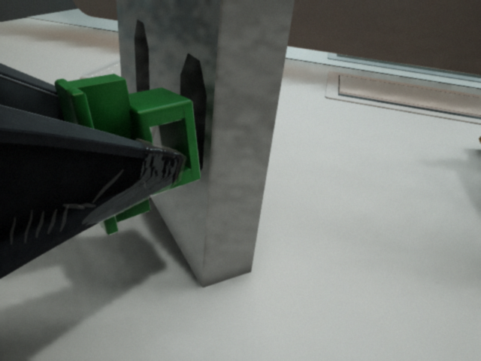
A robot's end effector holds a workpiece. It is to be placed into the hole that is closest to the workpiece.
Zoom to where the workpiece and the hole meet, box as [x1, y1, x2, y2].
[70, 0, 330, 260]
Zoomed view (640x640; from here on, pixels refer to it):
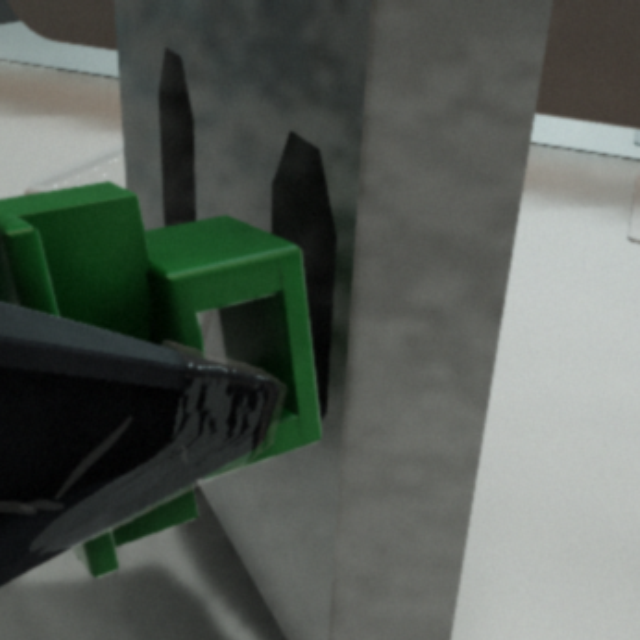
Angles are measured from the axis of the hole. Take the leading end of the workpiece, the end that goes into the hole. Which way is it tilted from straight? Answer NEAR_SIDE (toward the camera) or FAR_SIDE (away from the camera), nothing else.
FAR_SIDE
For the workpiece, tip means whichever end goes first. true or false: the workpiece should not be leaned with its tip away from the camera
true
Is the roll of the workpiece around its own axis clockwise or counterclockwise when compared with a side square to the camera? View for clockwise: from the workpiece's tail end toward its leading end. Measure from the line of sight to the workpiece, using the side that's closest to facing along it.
clockwise
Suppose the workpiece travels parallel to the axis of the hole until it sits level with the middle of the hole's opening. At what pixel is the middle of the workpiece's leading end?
(320, 321)
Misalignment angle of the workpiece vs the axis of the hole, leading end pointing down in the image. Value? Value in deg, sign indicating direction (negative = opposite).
-7
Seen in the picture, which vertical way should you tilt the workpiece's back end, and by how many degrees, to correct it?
Up, 7°
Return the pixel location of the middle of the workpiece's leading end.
(278, 326)
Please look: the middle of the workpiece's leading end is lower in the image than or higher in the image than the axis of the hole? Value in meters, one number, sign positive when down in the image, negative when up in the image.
0.0038
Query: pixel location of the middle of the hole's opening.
(299, 297)
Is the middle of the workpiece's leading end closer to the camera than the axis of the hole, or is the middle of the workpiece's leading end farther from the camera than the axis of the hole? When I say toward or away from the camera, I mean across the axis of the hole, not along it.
closer
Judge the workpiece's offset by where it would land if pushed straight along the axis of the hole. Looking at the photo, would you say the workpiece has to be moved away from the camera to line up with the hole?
Yes
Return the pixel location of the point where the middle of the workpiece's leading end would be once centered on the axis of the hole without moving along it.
(258, 301)
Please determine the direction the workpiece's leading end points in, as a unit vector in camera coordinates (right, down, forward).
[0.82, -0.30, 0.49]
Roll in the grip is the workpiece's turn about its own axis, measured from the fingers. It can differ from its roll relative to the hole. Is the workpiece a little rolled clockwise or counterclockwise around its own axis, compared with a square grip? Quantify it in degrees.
counterclockwise, 8°
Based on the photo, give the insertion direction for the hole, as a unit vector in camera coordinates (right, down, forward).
[0.87, -0.17, 0.45]
